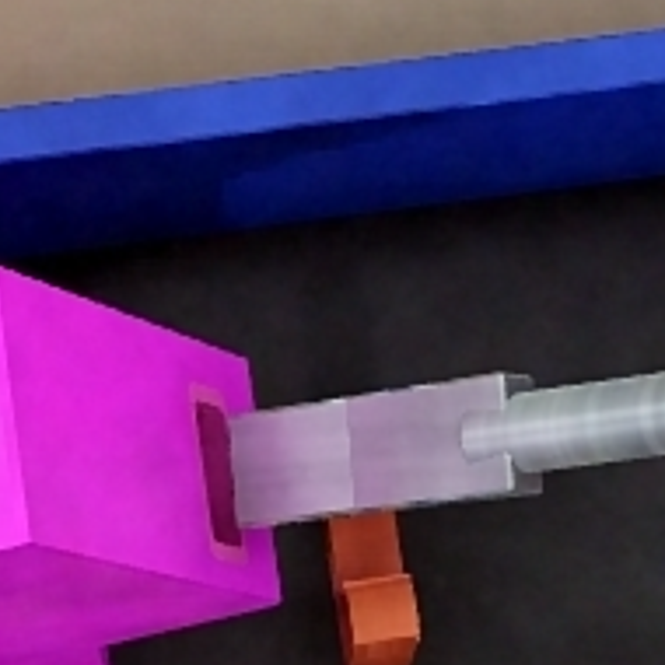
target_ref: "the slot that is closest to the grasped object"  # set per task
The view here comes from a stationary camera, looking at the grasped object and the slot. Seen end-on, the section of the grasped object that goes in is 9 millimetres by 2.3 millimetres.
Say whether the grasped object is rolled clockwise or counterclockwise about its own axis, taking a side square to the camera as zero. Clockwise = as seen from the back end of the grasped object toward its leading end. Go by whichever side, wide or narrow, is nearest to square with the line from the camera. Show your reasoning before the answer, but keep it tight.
Across its leading end, its midline runs from (230, 415) to (240, 529)
Square to the camera, that would run from (227, 415) to (243, 529)
So it's rolled about 6° clockwise
Answer: clockwise
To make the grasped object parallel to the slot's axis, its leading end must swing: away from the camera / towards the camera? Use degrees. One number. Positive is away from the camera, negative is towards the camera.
-8
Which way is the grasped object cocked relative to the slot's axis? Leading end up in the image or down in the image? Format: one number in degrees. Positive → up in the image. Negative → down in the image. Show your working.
Leading end at (235, 472)
30 mm back along its center line: (570, 426)
If it were straight, that would be at (584, 384)
The difference has a component of 36.9 px down in the image
At about 13.33 px/mm, that's 36.9 / 13.33 = 2.8 mm
Its back end leans asin(2.8 / 30) = 5° that way, so its leading end points up in the image
Answer: 5
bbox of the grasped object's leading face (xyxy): [223, 414, 247, 529]
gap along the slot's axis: 1.6 mm
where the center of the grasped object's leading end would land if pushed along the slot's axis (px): (217, 477)
